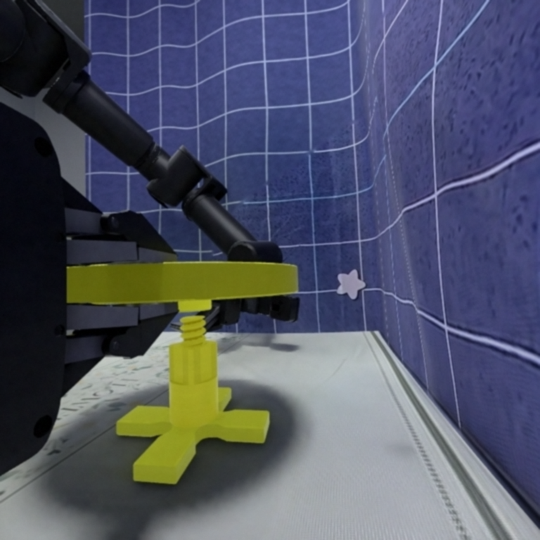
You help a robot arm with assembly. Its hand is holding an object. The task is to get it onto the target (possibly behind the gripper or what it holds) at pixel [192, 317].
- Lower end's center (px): [187, 310]
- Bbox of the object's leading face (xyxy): [161, 307, 211, 312]
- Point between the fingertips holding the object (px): [155, 283]
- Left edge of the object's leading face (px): [161, 311]

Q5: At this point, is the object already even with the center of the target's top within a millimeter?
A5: No
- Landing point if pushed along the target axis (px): [187, 318]
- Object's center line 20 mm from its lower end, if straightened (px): [186, 286]
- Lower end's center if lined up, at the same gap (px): [192, 309]

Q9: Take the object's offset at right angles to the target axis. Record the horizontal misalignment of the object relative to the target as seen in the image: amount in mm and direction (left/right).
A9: 4.7 mm left

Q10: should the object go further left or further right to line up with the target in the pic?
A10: further right

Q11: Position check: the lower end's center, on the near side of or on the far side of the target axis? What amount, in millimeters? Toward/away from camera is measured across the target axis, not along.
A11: Can't tell exactly from this view: probably between 24.0 mm to the near side and 5.0 mm to the far side. A closer look or another angle would help.
